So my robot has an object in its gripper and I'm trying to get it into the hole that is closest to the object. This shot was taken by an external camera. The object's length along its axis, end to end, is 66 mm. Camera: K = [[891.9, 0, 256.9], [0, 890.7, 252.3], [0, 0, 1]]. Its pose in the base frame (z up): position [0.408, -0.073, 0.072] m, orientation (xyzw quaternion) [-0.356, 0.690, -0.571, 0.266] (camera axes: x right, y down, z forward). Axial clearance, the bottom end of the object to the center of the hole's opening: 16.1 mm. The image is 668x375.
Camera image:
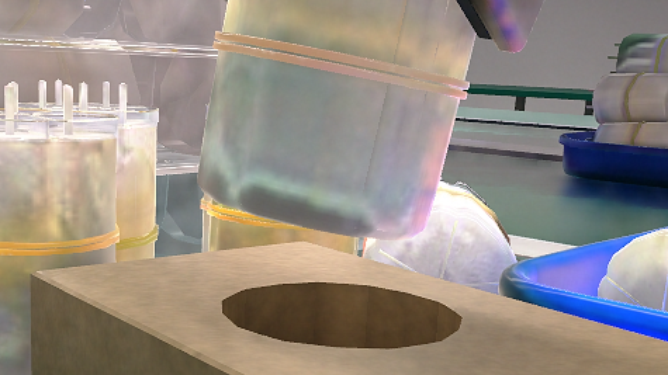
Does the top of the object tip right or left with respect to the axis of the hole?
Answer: Right

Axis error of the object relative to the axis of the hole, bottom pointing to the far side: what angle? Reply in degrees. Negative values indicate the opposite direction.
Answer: -1

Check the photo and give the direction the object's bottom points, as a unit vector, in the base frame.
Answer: [0.09, 0.13, -0.99]

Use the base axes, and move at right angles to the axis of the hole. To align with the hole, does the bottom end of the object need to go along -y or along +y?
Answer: -y

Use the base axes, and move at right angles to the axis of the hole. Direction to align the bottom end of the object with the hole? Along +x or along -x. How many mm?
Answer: -x, 5.1 mm

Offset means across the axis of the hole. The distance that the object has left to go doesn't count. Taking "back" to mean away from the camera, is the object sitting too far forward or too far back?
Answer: too far back

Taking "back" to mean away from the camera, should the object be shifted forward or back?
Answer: forward
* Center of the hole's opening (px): [339, 311]
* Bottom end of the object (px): [308, 211]
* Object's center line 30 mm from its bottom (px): [348, 25]
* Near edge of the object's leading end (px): [305, 230]
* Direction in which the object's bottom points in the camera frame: [-0.20, 0.96, 0.20]
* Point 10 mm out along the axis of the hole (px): [343, 251]
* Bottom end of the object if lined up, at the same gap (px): [345, 214]
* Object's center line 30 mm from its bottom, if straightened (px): [318, 21]
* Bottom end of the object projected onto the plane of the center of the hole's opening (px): [303, 306]
